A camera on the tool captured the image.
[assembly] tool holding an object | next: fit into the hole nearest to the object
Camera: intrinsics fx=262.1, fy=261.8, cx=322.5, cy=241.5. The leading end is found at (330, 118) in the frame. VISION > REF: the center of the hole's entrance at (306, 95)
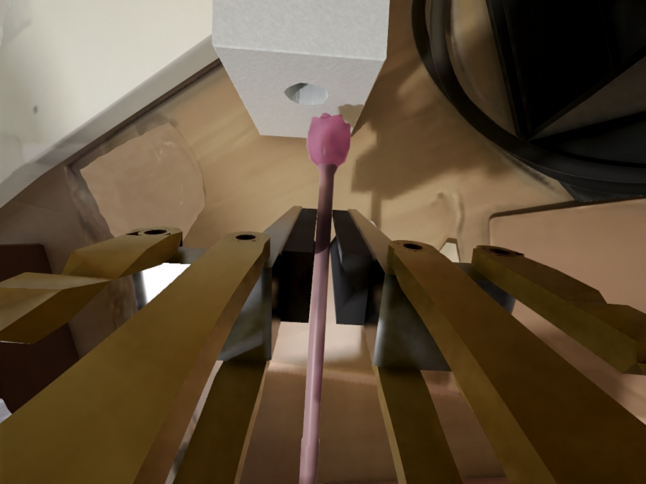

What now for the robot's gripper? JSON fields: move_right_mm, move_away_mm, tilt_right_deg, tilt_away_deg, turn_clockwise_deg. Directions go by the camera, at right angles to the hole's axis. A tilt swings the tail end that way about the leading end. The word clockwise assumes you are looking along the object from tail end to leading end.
{"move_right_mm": -11.7, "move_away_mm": 5.2, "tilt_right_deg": 1, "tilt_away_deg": 0, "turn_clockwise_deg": 0}

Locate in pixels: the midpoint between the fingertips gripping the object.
(323, 229)

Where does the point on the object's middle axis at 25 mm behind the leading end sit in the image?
(327, 172)

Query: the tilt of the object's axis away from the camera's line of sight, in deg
68°

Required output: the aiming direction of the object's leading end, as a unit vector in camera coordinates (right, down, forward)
[0.06, -1.00, -0.06]

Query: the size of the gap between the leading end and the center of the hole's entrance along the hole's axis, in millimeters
12 mm

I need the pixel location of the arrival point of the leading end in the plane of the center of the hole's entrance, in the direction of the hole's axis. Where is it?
(331, 91)
